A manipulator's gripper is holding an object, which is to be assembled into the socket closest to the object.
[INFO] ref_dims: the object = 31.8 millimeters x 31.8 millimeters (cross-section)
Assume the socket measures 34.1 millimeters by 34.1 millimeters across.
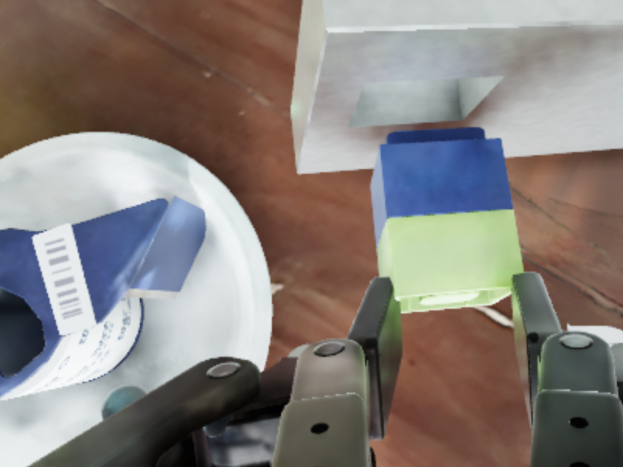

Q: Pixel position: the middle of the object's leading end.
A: (429, 147)
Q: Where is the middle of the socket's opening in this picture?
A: (420, 103)
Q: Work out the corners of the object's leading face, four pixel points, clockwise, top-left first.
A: (386, 130), (487, 125), (465, 161), (378, 166)
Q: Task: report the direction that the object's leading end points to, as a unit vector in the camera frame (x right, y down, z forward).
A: [-0.11, -0.94, 0.31]
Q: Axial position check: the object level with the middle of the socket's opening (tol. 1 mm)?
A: No
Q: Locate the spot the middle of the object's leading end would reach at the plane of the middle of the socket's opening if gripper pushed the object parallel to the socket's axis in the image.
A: (425, 118)
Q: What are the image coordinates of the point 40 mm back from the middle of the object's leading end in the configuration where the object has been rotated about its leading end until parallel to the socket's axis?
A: (450, 291)
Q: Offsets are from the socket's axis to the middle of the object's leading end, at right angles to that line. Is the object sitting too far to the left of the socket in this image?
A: No
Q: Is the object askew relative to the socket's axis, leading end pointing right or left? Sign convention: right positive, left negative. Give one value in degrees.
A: 1
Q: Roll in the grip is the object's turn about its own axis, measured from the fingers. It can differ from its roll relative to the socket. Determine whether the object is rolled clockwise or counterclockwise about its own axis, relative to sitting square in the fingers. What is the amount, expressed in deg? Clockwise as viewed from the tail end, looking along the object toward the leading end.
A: Clockwise, 14 deg
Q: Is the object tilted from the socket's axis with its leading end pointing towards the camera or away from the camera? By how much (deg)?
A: Away, 7 deg
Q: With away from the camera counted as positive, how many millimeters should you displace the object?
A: -14 mm
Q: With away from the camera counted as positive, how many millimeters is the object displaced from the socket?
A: 14 mm
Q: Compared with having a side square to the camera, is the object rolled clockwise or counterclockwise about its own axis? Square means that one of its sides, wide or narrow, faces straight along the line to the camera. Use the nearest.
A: Clockwise
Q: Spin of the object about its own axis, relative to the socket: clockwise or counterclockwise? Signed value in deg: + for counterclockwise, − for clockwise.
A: 4
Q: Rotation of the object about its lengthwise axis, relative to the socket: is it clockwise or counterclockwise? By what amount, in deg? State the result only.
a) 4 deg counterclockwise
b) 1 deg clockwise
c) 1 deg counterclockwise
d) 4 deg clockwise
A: a
